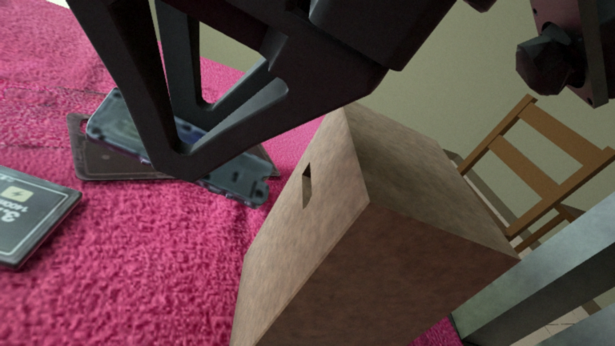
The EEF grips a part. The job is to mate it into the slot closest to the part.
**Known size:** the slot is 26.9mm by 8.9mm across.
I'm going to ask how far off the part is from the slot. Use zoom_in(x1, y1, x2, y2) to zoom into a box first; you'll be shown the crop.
zoom_in(40, 0, 340, 300)
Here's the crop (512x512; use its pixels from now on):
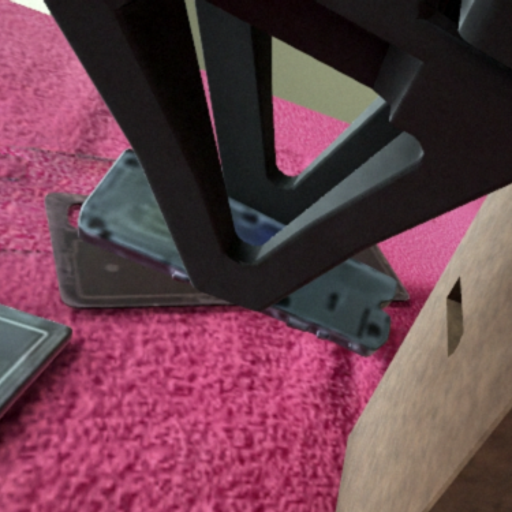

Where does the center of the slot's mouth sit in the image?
[454, 315]

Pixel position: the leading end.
[390, 320]

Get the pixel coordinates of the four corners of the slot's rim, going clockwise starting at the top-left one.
[460, 275], [464, 336], [447, 361], [446, 297]

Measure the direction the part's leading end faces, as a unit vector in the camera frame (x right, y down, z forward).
[0.84, 0.41, 0.35]

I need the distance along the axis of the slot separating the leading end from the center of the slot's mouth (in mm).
17.2

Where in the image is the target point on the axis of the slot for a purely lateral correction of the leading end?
[394, 292]

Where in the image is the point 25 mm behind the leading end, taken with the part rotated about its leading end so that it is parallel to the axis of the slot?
[289, 284]

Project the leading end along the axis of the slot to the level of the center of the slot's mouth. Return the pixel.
[454, 343]

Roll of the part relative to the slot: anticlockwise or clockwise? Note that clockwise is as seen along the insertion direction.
Clockwise

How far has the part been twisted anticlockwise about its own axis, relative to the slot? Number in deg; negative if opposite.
-22

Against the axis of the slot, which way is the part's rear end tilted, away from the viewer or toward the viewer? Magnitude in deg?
4° toward

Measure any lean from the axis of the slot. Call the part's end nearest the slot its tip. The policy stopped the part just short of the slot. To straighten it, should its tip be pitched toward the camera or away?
Its tip should be pitched toward the camera.

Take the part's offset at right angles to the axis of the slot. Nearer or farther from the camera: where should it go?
farther

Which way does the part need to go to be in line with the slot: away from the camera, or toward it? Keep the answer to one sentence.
It needs to go away from the camera.

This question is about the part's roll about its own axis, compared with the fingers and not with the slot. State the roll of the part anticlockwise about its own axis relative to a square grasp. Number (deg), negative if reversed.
-14
